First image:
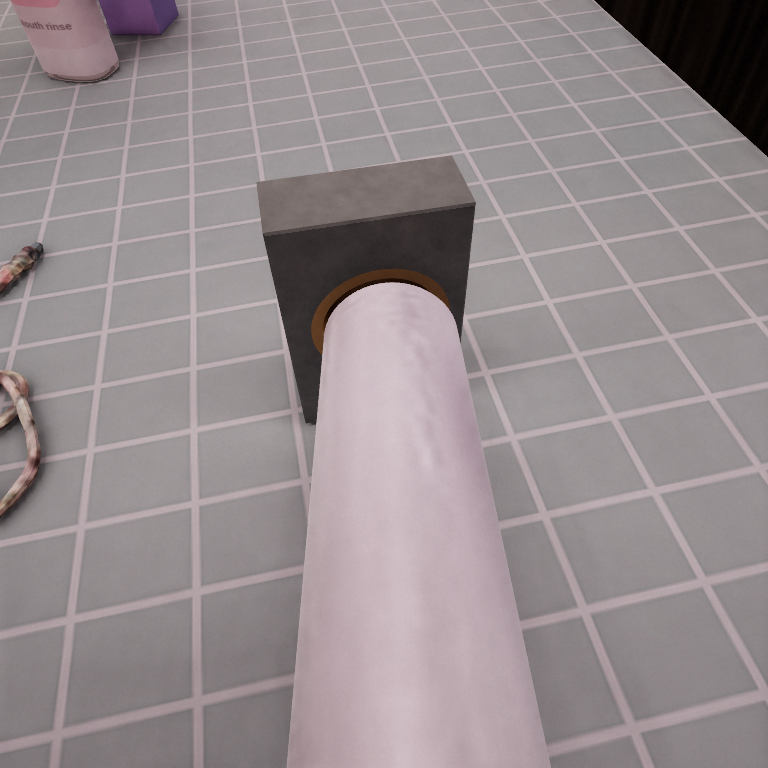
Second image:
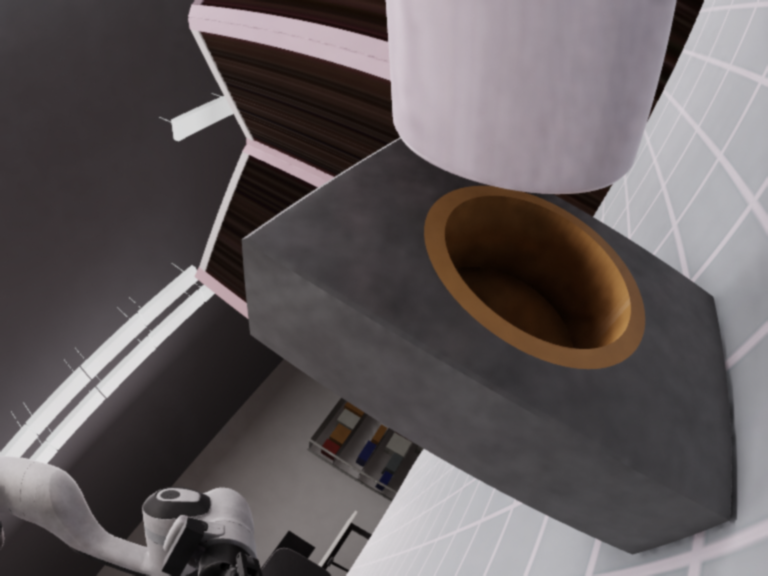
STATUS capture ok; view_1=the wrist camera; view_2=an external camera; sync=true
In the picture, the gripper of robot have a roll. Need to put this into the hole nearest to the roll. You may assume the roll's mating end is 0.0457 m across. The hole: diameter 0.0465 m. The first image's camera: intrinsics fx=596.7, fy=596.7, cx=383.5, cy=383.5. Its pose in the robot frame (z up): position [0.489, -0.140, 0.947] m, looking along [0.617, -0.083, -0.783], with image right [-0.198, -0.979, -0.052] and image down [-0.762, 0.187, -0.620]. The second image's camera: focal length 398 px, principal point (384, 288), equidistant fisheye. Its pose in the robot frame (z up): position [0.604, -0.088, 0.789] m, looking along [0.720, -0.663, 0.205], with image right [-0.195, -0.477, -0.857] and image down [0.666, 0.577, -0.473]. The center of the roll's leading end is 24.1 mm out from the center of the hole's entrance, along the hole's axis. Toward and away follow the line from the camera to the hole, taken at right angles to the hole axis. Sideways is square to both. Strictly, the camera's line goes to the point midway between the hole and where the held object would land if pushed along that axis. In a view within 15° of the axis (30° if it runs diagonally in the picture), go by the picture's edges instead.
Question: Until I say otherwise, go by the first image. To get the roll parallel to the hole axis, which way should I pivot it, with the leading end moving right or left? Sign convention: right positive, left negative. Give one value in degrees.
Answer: -7
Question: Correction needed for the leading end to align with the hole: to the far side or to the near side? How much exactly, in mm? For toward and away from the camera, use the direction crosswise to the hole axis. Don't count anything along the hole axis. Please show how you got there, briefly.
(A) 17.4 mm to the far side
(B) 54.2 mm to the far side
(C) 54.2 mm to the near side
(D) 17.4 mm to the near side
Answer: The first image: leading end at (390, 338), hole at (381, 324)
The second image: leading end at (515, 127), hole at (545, 260)
Let g be the gap along the axis, d the offset away from the first image's camera, and s the offset to the right in the first image
s ≈ 1.9 mm
In the first image it looks 5.5 mm out along the axis: 0.72 g + 0.69 d = 5.5
In the second image it looks -17.2 mm across the axis (right is positive): 0.96 d - 0.28 s = -17.2
Solving: g = 24.3 mm, d = -17.4 mm
Final answer: A
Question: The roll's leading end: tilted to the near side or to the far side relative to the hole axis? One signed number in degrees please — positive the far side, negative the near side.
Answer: +13
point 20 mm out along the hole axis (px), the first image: (392, 362)
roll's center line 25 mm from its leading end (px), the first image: (393, 384)
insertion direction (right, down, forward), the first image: [-0.20, -0.76, 0.62]
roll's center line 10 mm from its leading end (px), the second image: (521, 78)
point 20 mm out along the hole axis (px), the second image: (588, 186)
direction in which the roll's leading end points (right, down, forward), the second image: [0.06, 0.65, 0.76]
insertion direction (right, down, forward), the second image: [-0.20, 0.67, 0.72]
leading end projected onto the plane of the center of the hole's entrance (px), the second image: (474, 224)
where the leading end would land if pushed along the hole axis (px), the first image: (377, 291)
